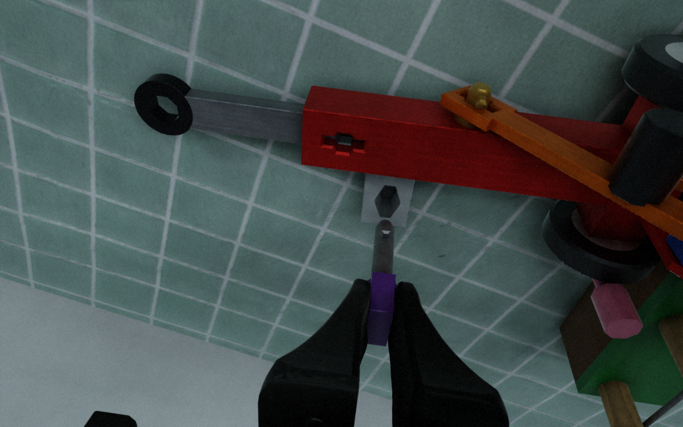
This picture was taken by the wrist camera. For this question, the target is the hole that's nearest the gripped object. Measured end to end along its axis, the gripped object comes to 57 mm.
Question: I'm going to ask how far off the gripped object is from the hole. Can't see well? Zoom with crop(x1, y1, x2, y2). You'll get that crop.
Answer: crop(290, 170, 480, 360)
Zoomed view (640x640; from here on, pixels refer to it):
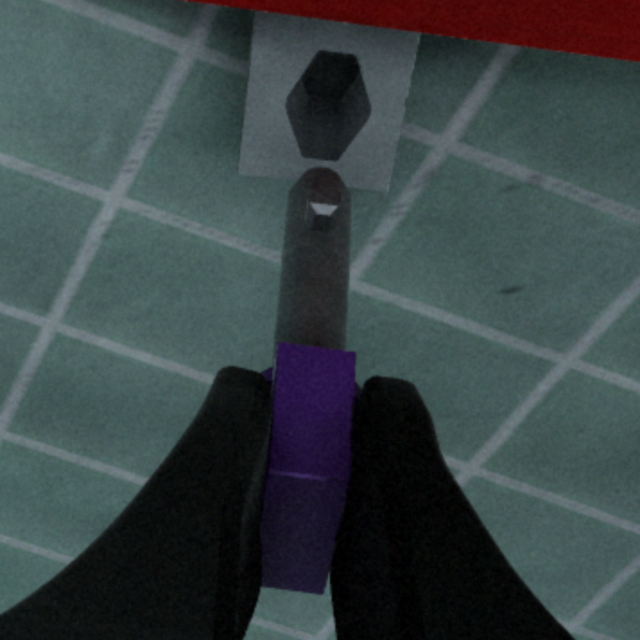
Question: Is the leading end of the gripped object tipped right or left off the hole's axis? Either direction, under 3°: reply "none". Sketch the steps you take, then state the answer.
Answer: Leading end at (321, 174)
50 mm back along its center line: (300, 486)
If it were straight, that would be at (302, 471)
The difference has a component of 1.3 px left
At about 8.82 px/mm, that's 1.3 / 8.82 = 0.1 mm
Its rear end leans asin(0.1 / 50) = 0° that way
=> none
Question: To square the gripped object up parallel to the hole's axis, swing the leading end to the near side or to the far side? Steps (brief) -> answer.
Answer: Leading end at (321, 174)
50 mm back along its center line: (300, 486)
If it were straight, that would be at (302, 471)
The difference has a component of 15.0 px to the far side
At about 5.38 px/mm, that's 15.0 / 5.38 = 2.8 mm
Its rear end leans asin(2.8 / 50) = 3° that way, so its leading end points to the near side
=> Far side
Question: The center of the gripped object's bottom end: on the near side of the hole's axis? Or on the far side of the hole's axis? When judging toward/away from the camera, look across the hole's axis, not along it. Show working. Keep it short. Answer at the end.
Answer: Leading end at (321, 174), hole at (328, 107)
Gap along the axis ≈ 17.0 mm
Pushed straight in, it lands at (326, 96)
Its miss has a component of 10.9 px to the near side
Scale that way ≈ 5.29 px/mm
Offset = 10.9 / 5.29 = 2.1 mm
=> Near side
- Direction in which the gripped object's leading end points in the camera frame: [0.12, -0.70, 0.71]
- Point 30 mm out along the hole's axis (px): (319, 252)
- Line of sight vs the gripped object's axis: 45°
